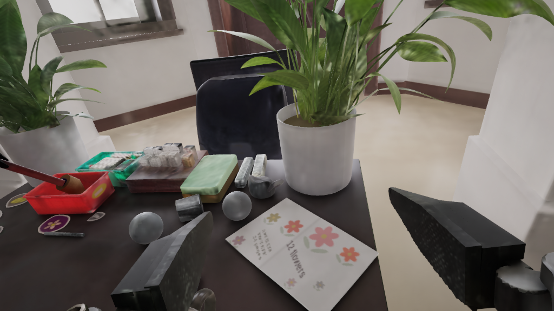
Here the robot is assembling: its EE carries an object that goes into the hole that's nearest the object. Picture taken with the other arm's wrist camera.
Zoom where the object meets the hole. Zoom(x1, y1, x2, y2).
zoom(20, 110, 120, 210)
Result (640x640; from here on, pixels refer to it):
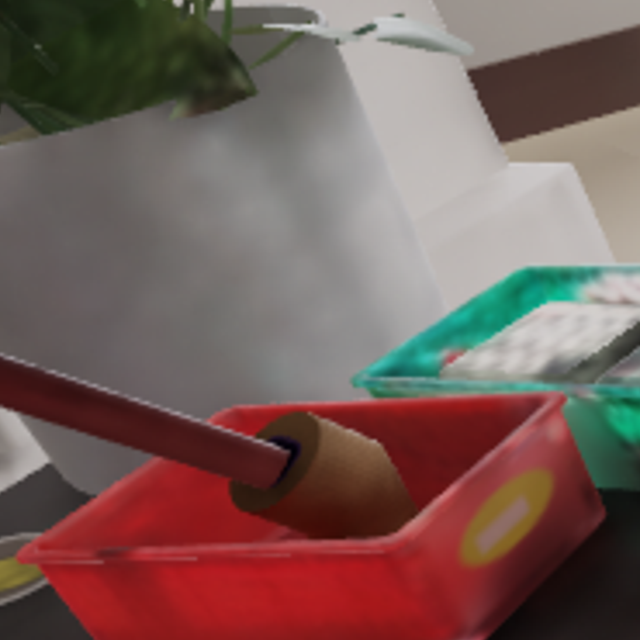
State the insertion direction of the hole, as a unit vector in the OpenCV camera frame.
[0.28, 0.45, 0.85]
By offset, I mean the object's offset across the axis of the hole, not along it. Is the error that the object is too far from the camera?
No
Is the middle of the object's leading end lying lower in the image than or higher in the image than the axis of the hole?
lower
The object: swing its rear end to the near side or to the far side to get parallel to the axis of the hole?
near side
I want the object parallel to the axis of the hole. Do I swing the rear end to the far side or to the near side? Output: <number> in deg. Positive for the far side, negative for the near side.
-6
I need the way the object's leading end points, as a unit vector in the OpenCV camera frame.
[0.39, 0.42, 0.82]
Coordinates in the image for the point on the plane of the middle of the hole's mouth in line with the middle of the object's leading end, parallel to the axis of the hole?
(277, 470)
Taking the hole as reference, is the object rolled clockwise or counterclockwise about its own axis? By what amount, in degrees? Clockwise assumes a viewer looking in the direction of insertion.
Hard to tell from this view: probably between 15 degrees clockwise and 12 degrees counterclockwise. I'd look again from closer, or from another side.
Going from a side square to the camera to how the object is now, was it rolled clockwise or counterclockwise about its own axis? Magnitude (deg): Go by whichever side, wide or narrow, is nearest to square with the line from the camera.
Hard to tell from this view: somewhere between 12 degrees clockwise and 16 degrees counterclockwise. I'd look again from closer, or from another side.
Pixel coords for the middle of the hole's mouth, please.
(274, 461)
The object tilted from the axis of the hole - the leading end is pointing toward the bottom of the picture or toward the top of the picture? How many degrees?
up, 3 degrees
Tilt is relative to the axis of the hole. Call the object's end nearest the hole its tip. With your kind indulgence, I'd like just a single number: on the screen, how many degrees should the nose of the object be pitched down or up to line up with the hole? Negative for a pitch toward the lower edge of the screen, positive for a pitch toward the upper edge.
-3°
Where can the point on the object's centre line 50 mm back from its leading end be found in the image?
(109, 415)
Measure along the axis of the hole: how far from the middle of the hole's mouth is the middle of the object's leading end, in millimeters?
2.8 mm
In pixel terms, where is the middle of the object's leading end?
(269, 467)
